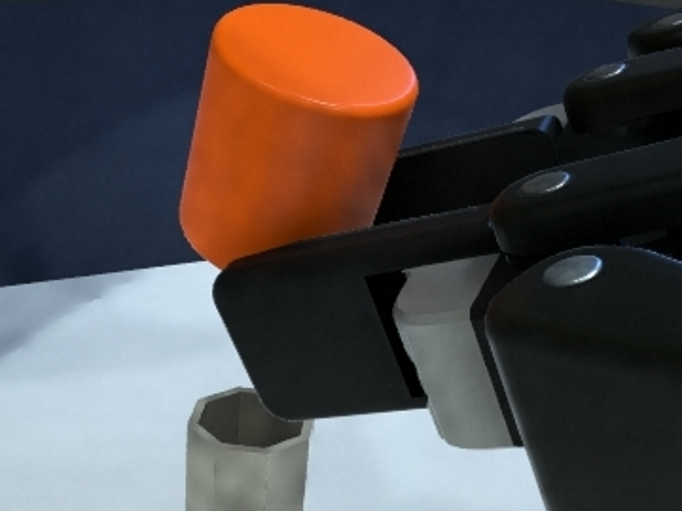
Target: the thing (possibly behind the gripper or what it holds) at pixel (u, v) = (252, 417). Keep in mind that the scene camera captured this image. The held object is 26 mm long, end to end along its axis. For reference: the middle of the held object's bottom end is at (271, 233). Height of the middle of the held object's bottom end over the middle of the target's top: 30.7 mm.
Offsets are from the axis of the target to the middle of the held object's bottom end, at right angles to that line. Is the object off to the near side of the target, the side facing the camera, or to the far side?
near

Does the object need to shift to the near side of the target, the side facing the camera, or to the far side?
far

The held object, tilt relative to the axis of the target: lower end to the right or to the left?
left

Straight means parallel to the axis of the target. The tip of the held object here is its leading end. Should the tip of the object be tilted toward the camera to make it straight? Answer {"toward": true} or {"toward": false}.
{"toward": true}

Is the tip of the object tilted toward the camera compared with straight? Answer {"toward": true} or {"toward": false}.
{"toward": false}

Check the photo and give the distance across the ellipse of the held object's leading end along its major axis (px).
187

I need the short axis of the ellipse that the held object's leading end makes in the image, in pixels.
107

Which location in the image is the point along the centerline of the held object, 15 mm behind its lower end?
(297, 136)

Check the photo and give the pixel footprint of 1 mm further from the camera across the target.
3.5

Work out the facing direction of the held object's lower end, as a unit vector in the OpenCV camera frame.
[-0.29, 0.71, 0.64]

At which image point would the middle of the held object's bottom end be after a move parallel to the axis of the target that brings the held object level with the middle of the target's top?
(260, 430)

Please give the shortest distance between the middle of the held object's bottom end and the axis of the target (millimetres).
3.7
